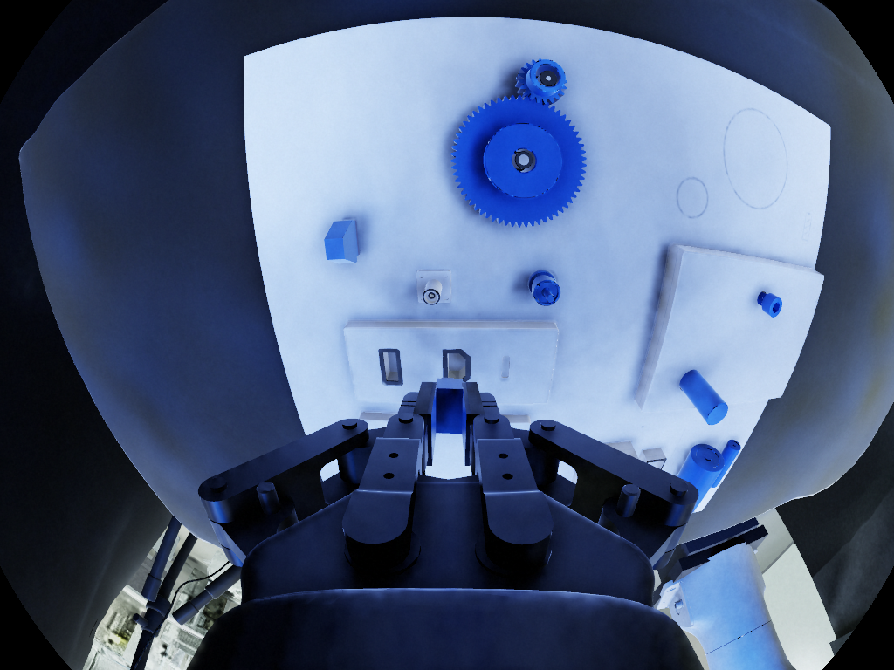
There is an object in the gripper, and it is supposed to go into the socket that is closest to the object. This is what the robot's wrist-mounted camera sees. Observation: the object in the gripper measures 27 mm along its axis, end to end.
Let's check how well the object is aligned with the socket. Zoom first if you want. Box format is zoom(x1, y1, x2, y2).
zoom(390, 350, 510, 470)
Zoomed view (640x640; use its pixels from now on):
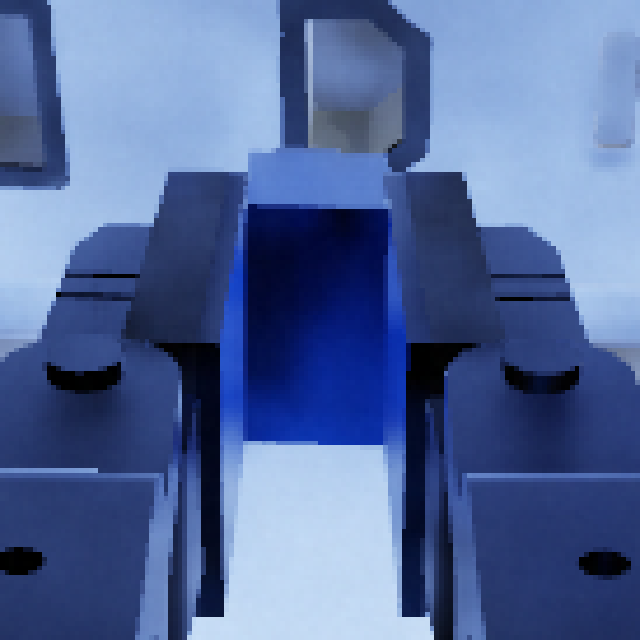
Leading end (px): x=313, y=231
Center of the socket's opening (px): x=353, y=97
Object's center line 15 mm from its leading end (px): x=314, y=281
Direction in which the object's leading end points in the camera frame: [0.00, -0.13, 0.99]
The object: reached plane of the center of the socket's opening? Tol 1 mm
No
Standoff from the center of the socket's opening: 19.9 mm
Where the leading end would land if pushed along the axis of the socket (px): x=322, y=118
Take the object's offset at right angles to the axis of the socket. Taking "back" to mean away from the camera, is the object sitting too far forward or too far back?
too far back
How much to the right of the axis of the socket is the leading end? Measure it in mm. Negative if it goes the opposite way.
-3.0
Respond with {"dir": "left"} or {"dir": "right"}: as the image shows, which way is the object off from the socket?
{"dir": "left"}
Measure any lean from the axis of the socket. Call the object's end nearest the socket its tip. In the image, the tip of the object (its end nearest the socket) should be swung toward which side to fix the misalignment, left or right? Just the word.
right
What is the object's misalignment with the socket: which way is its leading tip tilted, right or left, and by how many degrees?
Left, 2 degrees
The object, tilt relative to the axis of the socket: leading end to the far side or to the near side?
Far side
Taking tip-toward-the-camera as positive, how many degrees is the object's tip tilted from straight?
-20 degrees
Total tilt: 20°
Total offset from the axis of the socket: 4.2 mm
